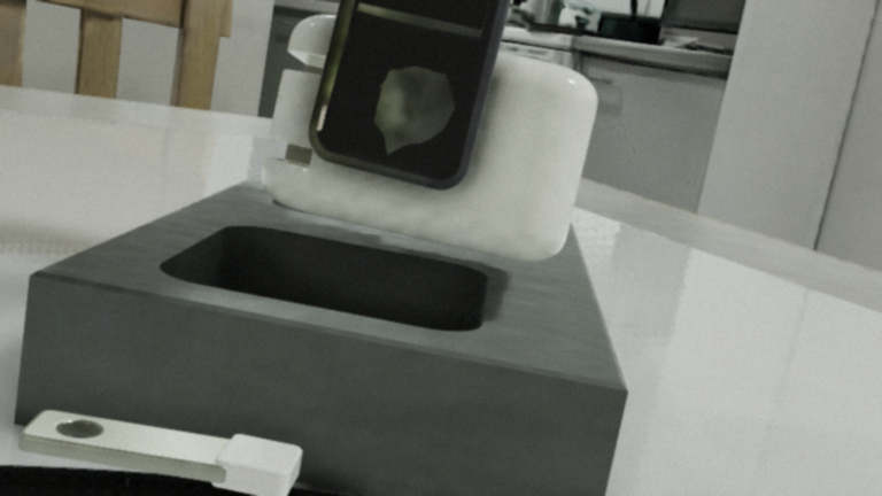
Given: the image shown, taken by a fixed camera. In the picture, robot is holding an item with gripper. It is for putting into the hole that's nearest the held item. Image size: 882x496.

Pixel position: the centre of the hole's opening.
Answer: (340, 271)
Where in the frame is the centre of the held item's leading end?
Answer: (412, 230)
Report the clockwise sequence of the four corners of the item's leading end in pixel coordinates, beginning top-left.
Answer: (257, 203), (305, 198), (533, 251), (551, 271)
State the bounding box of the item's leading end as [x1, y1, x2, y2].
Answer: [257, 198, 551, 271]
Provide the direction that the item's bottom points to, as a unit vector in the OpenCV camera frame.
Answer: [-0.22, 0.97, 0.07]
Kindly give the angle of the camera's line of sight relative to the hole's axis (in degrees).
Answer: 76.9°
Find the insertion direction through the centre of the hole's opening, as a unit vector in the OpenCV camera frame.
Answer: [-0.18, 0.97, 0.19]
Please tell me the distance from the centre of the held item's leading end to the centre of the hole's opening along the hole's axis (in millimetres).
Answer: 7 mm
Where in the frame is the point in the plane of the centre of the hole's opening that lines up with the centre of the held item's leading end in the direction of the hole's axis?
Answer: (404, 275)
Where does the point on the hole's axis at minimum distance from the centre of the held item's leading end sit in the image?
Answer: (347, 224)
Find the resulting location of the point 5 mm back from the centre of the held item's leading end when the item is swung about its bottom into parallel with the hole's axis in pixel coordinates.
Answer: (418, 199)
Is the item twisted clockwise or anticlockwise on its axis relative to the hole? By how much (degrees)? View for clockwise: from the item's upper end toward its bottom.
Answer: anticlockwise, 1.1°
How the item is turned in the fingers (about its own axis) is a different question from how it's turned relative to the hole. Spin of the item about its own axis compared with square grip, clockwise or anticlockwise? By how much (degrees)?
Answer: clockwise, 4.1°
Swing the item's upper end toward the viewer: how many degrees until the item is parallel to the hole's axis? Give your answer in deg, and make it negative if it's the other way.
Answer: 6.7
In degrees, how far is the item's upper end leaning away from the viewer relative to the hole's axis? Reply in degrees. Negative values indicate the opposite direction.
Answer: 6.7
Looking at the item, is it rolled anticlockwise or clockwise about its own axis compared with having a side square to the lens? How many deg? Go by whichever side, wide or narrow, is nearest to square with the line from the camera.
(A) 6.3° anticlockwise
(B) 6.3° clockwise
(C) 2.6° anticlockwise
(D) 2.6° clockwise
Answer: D
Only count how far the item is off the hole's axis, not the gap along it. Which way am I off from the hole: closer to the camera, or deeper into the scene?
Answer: Deeper into the scene.
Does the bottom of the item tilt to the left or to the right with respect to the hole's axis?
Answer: left
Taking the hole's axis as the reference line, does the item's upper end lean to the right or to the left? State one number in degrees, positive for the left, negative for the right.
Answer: -3.0
